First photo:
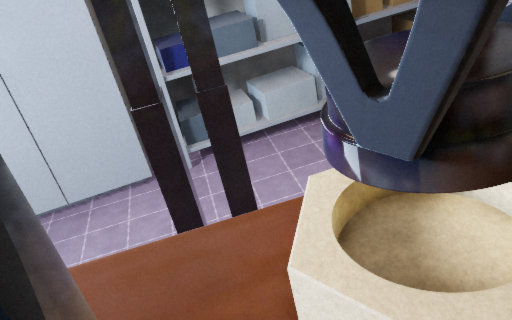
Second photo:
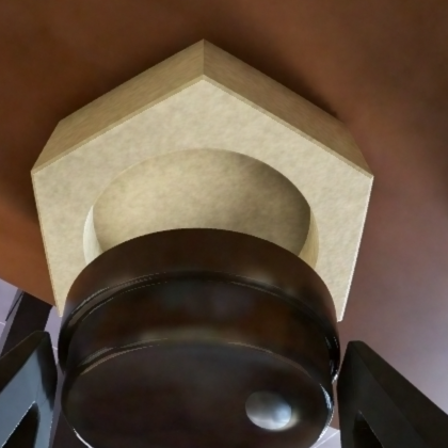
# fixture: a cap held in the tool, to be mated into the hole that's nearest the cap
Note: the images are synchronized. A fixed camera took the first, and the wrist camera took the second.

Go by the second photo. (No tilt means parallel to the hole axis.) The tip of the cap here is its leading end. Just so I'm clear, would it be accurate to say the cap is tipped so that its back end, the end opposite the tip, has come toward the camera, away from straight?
No
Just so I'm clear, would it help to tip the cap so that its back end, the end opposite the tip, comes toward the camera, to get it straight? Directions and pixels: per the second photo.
Yes
